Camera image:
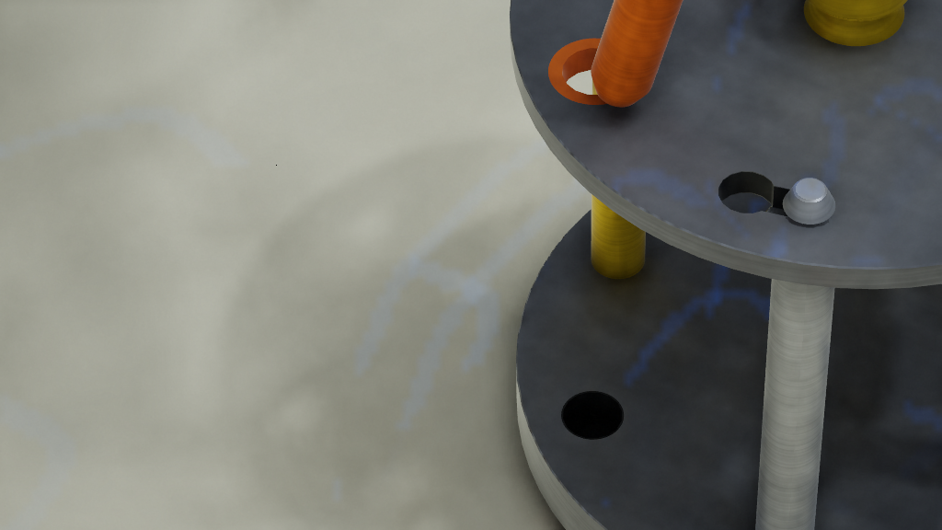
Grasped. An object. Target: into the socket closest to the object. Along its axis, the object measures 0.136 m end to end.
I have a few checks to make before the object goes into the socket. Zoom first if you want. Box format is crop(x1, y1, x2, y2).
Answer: crop(430, 0, 720, 290)
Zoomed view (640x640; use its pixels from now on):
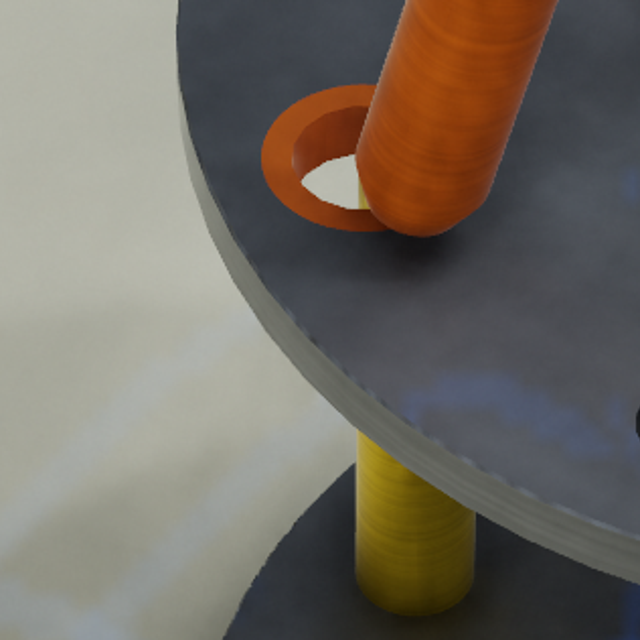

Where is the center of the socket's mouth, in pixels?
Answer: (364, 157)

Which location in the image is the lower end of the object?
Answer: (412, 199)

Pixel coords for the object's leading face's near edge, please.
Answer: (411, 241)

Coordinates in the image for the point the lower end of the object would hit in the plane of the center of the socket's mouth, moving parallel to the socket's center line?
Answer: (412, 235)

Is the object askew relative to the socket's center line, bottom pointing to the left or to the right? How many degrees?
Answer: 13 deg left

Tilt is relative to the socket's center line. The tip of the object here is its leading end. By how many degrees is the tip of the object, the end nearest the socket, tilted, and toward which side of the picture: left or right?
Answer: 13° to the left

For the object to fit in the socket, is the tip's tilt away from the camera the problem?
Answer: Yes

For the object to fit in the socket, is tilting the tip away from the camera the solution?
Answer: No

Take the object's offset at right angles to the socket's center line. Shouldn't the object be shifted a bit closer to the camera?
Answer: No

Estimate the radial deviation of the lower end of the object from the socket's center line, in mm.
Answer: 10.3
